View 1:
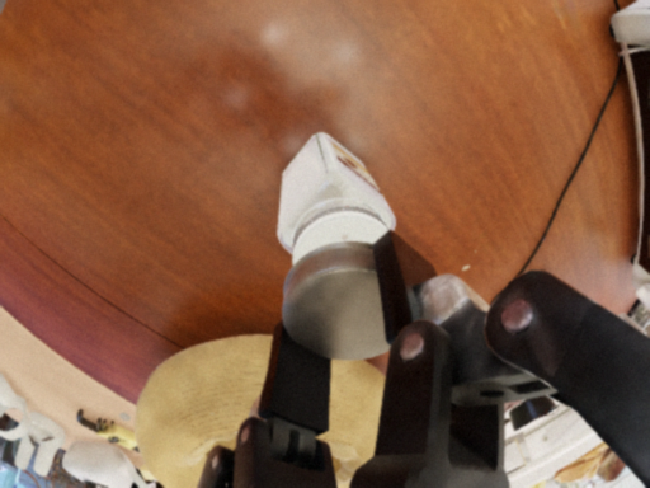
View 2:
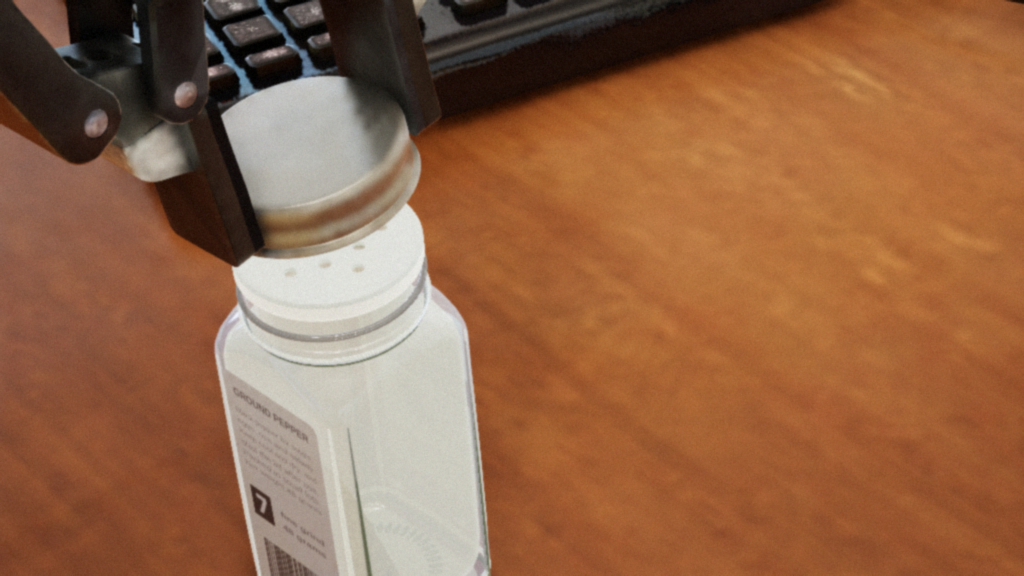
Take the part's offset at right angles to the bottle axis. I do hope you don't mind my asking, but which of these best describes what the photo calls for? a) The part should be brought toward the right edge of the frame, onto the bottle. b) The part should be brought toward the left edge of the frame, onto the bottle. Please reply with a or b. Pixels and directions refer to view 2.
a

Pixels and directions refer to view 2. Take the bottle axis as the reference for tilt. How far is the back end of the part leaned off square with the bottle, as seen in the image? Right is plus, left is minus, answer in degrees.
-7°

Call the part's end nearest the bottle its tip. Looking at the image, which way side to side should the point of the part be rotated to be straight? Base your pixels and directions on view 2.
Left

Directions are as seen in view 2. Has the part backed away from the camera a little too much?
No

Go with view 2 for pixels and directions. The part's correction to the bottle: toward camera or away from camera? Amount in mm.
Away from camera, 2 mm.

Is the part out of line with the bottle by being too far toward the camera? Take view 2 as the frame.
Yes
